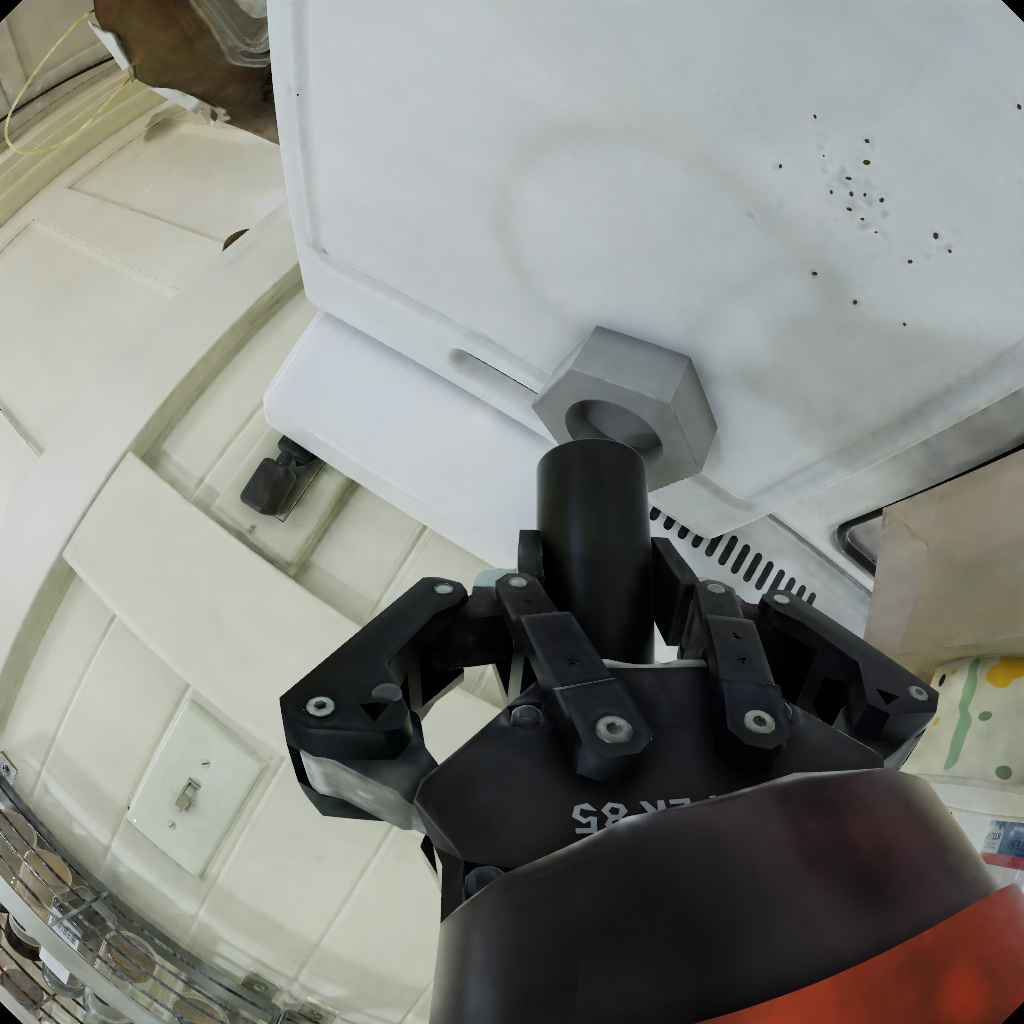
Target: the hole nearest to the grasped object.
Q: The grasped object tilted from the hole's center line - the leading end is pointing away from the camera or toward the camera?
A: Away

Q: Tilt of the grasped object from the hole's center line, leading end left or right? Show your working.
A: Leading end at [590, 468]
50 mm back along its center line: [594, 596]
If it were straight, that would be at [528, 582]
The difference has a component of 63.9 px right
At about 2.98 px/mm, that's 63.9 / 2.98 = 21.4 mm
Its back end leans asin(21.4 / 50) = 25° that way, so its leading end points left
Answer: Left

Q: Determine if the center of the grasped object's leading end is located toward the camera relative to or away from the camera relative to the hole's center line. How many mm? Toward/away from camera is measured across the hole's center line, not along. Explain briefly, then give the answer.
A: Leading end at [590, 468], hole at [613, 438]
Gap along the axis ≈ 21.1 mm
Pushed straight in, it lands at [612, 427]
Its miss has a component of 9.4 px toward the camera
Scale that way ≈ 1.38 px/mm
Offset = 9.4 / 1.38 = 6.8 mm
Answer: 6.8 mm toward
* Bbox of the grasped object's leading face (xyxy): [536, 435, 644, 494]
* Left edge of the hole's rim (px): [565, 413]
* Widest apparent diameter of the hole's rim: 107 px
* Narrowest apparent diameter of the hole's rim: 59 px
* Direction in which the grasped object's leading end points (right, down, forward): [0.05, -0.89, 0.46]
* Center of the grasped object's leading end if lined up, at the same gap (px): [592, 478]
